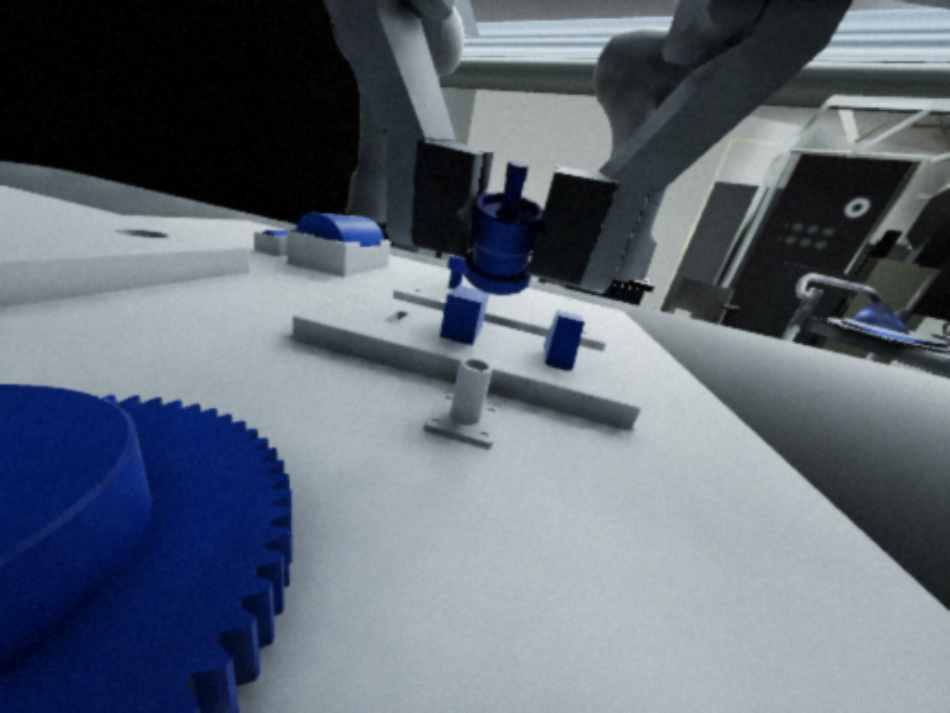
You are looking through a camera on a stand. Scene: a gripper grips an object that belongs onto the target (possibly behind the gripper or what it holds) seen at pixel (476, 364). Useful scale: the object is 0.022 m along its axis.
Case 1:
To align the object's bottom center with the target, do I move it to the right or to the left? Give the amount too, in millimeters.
right, 0.2 mm
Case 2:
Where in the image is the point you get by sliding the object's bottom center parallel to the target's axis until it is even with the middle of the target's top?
(475, 368)
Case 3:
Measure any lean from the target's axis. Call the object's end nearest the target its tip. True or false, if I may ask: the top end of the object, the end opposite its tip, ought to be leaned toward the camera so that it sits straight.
False
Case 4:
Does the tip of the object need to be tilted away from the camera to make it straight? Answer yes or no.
no
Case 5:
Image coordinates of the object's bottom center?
(496, 276)
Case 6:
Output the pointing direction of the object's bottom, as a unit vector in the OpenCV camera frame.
[-0.12, 0.68, 0.73]
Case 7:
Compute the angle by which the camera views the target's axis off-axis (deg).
66.4°
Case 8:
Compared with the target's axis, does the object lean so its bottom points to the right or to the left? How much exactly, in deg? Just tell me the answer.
right, 1.5°
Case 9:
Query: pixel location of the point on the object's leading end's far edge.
(499, 259)
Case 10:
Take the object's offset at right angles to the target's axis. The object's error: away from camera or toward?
Toward the camera.
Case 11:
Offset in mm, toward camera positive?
2.1 mm
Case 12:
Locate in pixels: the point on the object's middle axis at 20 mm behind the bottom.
(515, 177)
